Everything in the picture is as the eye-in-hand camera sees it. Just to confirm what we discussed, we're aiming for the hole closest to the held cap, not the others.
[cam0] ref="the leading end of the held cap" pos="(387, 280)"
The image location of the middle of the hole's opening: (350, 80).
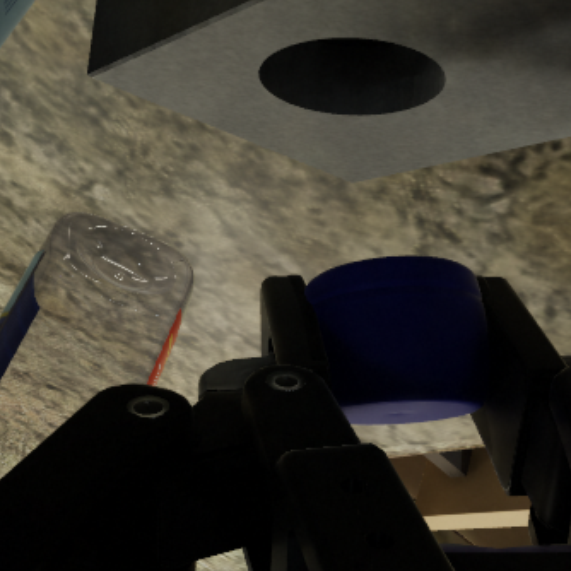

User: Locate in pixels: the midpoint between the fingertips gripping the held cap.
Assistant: (379, 326)
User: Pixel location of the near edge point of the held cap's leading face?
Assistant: (390, 253)
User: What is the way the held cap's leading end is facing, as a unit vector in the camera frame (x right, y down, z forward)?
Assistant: [-0.04, -0.95, 0.30]
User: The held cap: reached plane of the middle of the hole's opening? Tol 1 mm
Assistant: no
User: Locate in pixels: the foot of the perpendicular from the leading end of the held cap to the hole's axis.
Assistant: (338, 265)
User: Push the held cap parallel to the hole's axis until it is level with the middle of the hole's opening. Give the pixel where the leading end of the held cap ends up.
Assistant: (397, 102)
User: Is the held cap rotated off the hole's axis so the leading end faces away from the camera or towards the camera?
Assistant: away
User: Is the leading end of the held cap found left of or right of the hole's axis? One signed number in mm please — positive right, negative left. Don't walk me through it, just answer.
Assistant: 8.5
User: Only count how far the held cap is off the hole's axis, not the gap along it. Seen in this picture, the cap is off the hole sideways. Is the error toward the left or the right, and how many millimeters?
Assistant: Toward the right, 8.5 mm
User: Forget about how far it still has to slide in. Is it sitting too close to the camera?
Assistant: No
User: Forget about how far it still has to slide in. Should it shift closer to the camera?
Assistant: Yes
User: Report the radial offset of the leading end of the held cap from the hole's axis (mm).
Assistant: 12.5 mm
